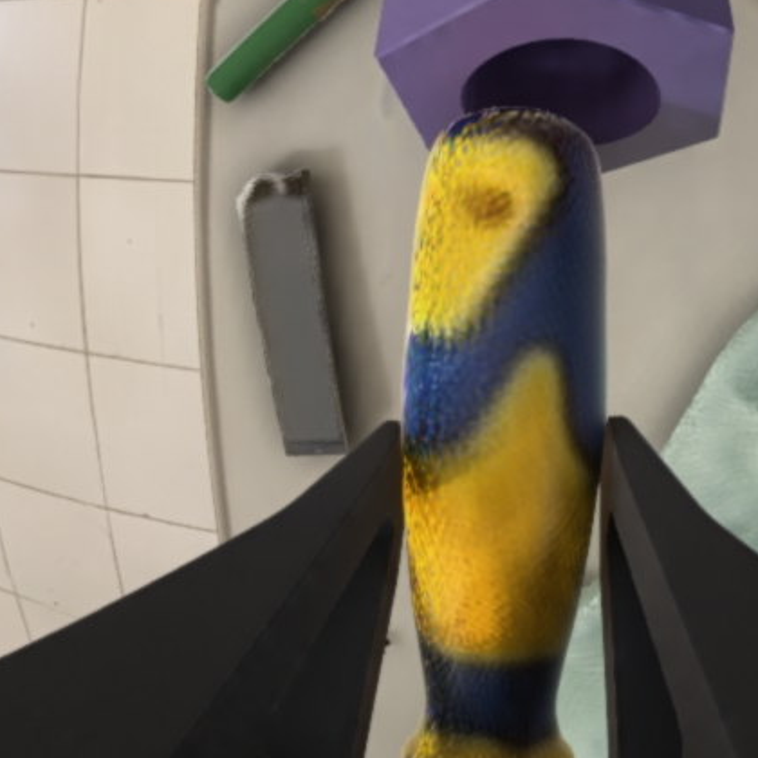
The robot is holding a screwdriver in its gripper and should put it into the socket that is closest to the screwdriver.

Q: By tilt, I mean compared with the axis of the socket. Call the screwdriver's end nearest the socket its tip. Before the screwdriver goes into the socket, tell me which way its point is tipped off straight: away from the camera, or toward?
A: Toward
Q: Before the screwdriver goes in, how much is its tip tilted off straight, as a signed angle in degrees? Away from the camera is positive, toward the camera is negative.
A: -7°
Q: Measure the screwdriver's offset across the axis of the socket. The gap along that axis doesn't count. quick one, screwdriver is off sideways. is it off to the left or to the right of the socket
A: to the left
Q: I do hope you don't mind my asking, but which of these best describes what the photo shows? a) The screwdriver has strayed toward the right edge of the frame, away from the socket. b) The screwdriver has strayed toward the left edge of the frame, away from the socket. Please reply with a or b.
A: b
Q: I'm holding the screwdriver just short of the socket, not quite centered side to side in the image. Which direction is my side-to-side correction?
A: Rightward.
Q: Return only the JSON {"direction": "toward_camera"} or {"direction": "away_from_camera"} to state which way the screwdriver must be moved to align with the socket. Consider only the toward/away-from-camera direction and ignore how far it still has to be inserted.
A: {"direction": "toward_camera"}
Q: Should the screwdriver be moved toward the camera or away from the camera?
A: toward the camera
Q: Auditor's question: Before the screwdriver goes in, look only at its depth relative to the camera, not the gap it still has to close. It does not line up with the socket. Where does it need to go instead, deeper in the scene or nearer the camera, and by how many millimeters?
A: Nearer the camera, 4 mm
